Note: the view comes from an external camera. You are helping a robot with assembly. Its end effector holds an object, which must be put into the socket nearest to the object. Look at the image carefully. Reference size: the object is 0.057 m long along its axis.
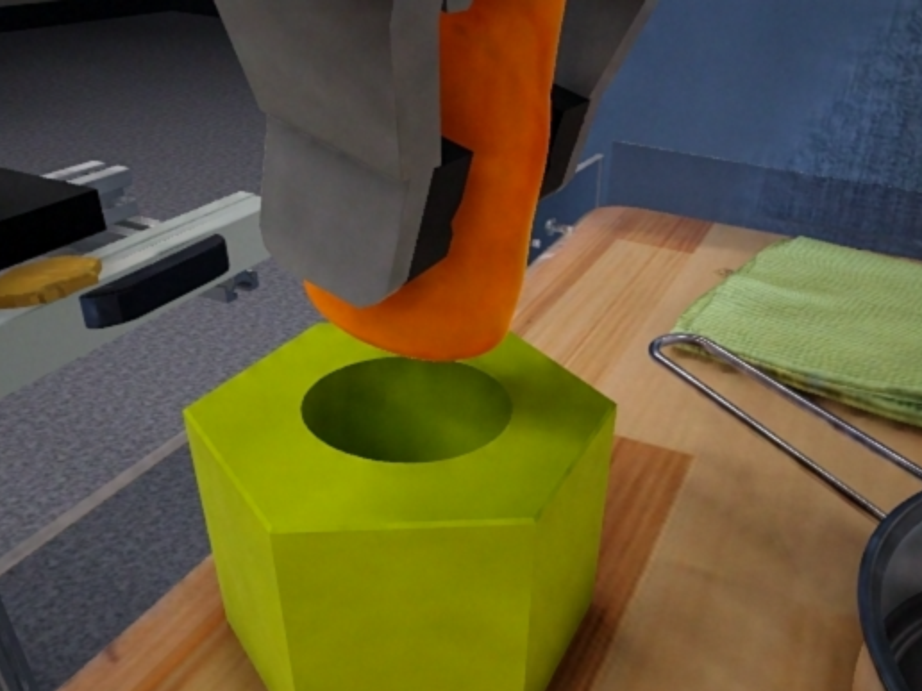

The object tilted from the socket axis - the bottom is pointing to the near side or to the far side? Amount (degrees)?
8.0 deg to the far side

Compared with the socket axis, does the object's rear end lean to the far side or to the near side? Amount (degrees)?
8.0 deg to the near side

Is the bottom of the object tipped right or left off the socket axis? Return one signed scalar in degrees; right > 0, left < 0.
-12.7

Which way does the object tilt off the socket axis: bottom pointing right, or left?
left

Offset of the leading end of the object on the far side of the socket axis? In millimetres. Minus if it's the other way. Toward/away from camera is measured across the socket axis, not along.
7.4

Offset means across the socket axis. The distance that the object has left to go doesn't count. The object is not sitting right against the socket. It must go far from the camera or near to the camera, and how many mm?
Near to the camera, by 7.4 mm.

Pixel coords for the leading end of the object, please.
(408, 301)

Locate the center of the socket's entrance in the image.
(408, 404)

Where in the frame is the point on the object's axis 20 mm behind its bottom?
(437, 182)

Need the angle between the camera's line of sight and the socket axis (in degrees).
58.1

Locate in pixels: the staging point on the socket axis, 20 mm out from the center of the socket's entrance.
(403, 285)

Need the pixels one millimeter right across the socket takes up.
6.5

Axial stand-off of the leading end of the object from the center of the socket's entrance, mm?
14.1 mm

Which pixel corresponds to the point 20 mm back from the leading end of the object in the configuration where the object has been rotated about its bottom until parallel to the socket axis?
(404, 170)

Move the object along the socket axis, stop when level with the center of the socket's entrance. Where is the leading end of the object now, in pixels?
(411, 380)

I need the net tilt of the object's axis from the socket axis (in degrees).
15.0
